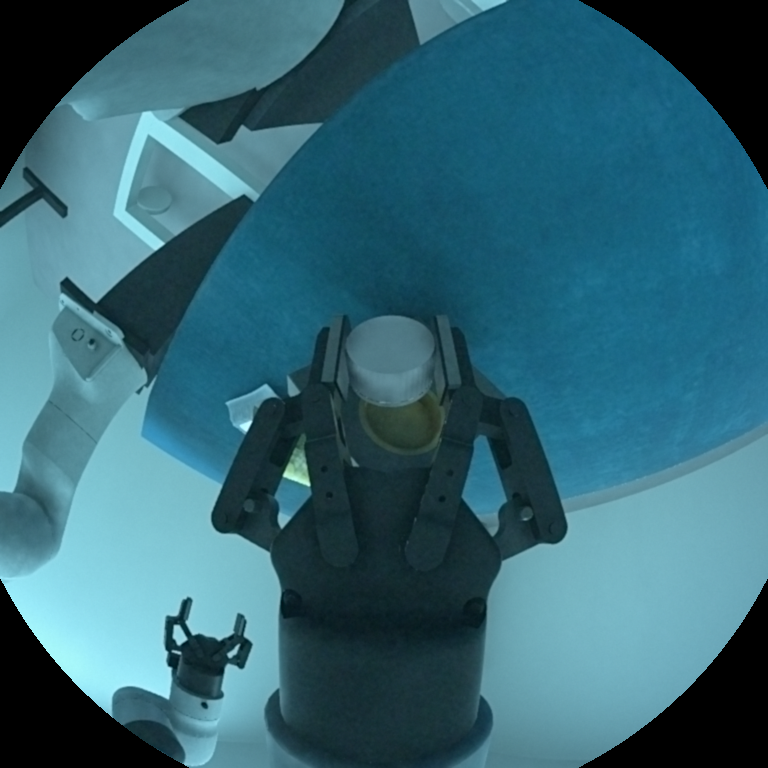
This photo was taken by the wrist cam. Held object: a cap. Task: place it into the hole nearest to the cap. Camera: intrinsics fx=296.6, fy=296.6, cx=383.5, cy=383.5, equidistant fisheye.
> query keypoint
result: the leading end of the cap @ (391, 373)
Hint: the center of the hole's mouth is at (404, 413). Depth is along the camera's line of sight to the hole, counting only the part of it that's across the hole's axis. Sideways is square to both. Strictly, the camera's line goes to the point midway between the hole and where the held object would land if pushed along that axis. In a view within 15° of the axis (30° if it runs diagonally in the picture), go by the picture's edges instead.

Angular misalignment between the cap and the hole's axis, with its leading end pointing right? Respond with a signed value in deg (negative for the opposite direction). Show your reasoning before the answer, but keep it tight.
Leading end at (391, 373)
20 mm back along its center line: (390, 343)
If it were straight, that would be at (401, 345)
The difference has a component of 11.2 px left
At about 2.24 px/mm, that's 11.2 / 2.24 = 5.0 mm
Its back end leans asin(5.0 / 20) = 14° that way, so its leading end points right
Answer: 14

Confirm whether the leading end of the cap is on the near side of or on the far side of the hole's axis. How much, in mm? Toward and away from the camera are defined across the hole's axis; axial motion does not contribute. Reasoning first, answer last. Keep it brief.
Leading end at (391, 373), hole at (404, 413)
Gap along the axis ≈ 34.1 mm
Pushed straight in, it lands at (377, 410)
Its miss has a component of 8.3 px to the near side
Scale that way ≈ 1.39 px/mm
Offset = 8.3 / 1.39 = 6.0 mm
Answer: near side, 6.0 mm

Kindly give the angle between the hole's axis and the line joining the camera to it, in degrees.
36 degrees
